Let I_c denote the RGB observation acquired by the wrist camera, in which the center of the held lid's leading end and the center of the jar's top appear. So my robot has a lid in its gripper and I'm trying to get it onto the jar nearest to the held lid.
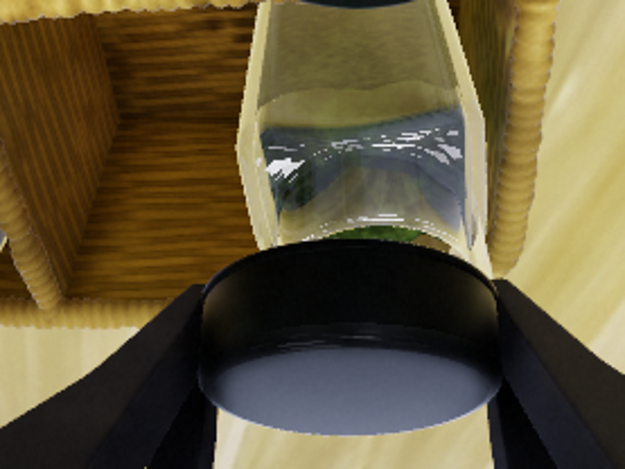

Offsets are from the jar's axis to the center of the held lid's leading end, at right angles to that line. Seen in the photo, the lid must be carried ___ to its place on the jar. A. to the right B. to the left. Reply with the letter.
A
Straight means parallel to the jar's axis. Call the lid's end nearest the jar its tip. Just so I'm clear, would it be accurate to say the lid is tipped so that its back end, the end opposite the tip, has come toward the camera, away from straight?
No
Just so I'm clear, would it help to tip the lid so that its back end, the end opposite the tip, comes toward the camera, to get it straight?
Yes
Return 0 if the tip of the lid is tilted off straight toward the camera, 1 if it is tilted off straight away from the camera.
0
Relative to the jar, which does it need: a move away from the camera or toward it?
away
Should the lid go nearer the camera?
No
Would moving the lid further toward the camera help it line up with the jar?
No
